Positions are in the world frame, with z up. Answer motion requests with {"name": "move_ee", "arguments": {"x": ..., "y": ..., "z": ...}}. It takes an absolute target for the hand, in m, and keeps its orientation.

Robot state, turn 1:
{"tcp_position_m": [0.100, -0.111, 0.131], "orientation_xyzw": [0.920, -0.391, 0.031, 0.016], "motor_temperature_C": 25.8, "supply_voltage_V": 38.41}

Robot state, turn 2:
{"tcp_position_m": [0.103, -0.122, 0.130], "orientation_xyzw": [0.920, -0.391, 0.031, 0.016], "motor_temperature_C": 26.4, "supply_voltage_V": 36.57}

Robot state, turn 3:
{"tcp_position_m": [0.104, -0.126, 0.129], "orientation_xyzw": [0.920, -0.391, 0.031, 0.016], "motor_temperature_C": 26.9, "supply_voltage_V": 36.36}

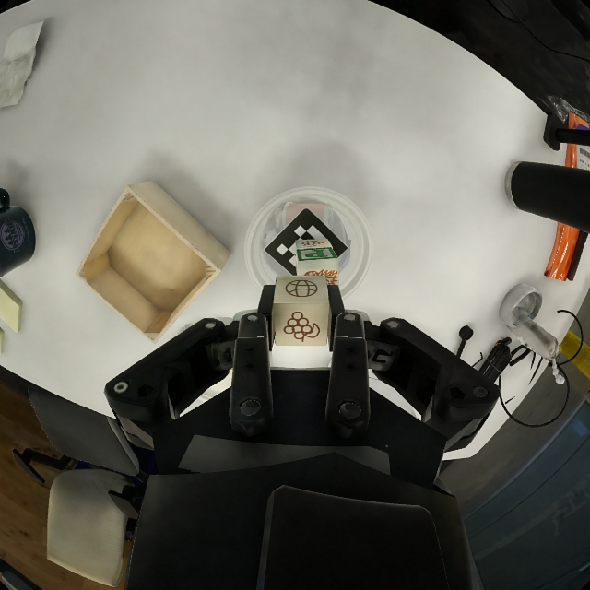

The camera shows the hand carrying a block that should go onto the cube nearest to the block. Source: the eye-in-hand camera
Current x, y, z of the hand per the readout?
[0.104, -0.126, 0.129]
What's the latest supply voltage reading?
36.36 V
